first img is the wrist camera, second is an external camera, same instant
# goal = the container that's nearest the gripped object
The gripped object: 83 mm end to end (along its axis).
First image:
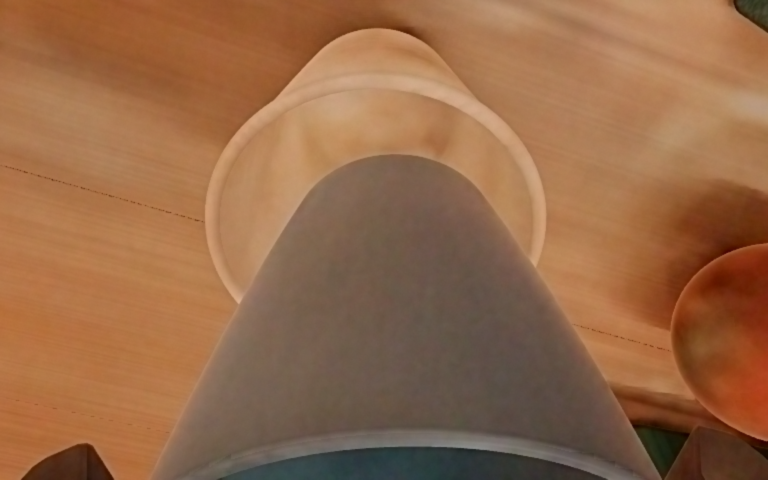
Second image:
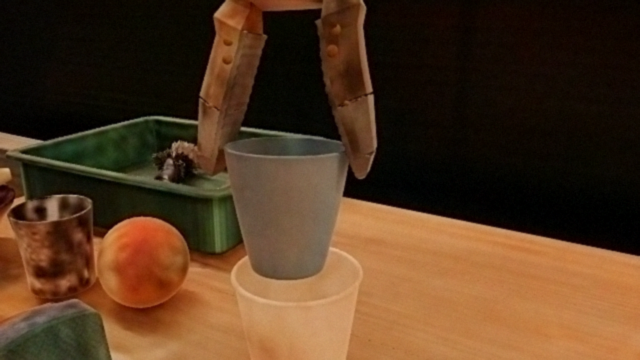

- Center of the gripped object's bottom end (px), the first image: x=393, y=232
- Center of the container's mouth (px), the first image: x=375, y=243
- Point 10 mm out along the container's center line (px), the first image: x=374, y=266
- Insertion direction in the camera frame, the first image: [0.00, -0.57, 0.82]
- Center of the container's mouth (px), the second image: x=297, y=270
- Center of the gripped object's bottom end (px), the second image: x=287, y=267
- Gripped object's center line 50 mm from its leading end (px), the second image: x=287, y=195
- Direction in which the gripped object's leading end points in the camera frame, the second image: [-0.01, 0.98, 0.21]
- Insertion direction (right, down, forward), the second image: [0.00, 0.95, 0.31]
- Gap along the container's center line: 5 mm
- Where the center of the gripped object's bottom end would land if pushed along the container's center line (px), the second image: x=288, y=274
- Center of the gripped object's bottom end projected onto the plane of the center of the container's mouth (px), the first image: x=393, y=222
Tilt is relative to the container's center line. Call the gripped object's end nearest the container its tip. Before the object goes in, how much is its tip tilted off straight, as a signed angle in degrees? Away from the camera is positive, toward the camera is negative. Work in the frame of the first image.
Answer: -6°
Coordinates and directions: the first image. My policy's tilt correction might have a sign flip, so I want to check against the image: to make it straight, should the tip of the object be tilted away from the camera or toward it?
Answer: The tip should be tilted away from the camera.
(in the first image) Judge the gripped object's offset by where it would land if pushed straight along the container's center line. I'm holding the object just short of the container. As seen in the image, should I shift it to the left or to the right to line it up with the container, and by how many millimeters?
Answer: To the left, 5 mm
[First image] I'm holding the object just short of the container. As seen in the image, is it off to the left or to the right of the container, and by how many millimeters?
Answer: To the right, 5 mm
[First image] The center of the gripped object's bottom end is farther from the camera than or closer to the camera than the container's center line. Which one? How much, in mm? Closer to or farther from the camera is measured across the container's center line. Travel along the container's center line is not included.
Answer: Closer, 6 mm
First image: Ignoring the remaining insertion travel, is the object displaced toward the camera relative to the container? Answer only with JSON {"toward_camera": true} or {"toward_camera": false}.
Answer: {"toward_camera": true}
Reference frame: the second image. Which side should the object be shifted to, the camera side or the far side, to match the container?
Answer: The far side, 5 mm.
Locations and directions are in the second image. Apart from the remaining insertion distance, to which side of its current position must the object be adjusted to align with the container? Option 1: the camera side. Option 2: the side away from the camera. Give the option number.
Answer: 2
